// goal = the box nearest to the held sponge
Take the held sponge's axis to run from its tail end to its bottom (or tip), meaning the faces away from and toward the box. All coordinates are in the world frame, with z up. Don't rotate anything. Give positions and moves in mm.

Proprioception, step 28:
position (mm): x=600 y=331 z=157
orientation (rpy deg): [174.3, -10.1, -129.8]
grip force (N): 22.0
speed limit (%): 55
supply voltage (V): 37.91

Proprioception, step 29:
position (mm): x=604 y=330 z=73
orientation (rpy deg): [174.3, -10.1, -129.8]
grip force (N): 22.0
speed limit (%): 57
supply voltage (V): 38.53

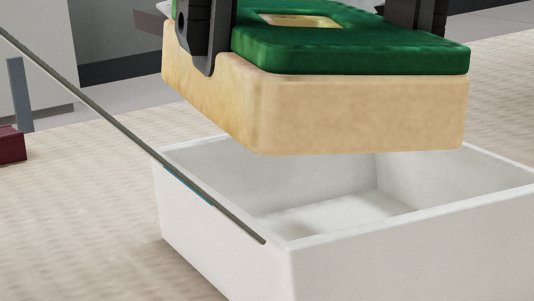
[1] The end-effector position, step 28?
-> x=600 y=331 z=157
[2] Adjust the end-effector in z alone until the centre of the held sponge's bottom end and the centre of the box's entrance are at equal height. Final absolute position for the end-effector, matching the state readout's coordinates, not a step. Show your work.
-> Now at x=604 y=330 z=73
Move by x=0 y=0 z=-20
x: 604 + 0 = 604
y: 330 + 0 = 330
z: 73 - 20 = 53
Answer: x=604 y=330 z=53
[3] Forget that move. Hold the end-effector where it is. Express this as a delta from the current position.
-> x=0 y=0 z=0
